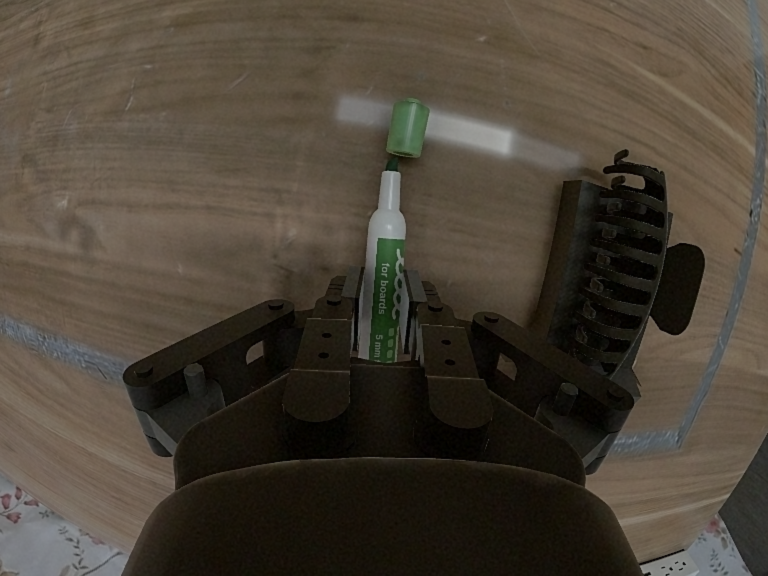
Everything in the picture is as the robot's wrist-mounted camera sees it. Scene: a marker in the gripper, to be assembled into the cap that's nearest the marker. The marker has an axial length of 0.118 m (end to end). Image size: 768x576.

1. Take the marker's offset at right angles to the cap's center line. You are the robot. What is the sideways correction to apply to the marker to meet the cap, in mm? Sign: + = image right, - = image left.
+3.4 mm

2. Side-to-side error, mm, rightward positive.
-3.4 mm

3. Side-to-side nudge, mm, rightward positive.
3.4 mm

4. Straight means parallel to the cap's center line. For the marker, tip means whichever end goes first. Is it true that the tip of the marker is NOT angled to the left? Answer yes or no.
no

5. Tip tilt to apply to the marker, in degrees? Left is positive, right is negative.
-6°

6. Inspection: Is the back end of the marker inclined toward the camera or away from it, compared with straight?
The back end is inclined 4° toward the camera.
